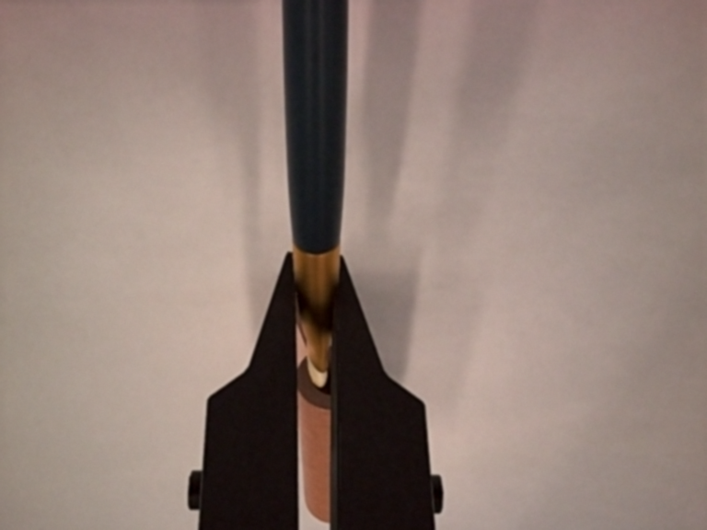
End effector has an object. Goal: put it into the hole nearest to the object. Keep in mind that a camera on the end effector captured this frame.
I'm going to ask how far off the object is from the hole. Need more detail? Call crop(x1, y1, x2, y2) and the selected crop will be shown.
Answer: crop(230, 300, 430, 500)
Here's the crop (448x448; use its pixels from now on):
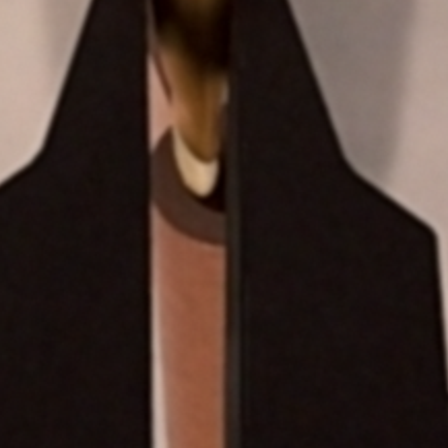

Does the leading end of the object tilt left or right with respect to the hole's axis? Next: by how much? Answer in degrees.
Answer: 1.0° left

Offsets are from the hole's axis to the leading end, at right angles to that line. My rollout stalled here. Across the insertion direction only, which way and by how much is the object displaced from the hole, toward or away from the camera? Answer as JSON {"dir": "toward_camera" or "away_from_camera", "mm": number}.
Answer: {"dir": "toward_camera", "mm": 4.1}

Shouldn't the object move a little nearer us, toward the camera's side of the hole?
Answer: No
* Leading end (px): [194, 182]
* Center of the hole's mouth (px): [230, 173]
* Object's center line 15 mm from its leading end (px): [194, 89]
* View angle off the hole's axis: 31.2°
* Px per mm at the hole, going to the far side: 9.5
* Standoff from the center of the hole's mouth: 5.4 mm
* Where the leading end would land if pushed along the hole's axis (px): [195, 213]
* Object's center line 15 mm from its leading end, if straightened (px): [190, 85]
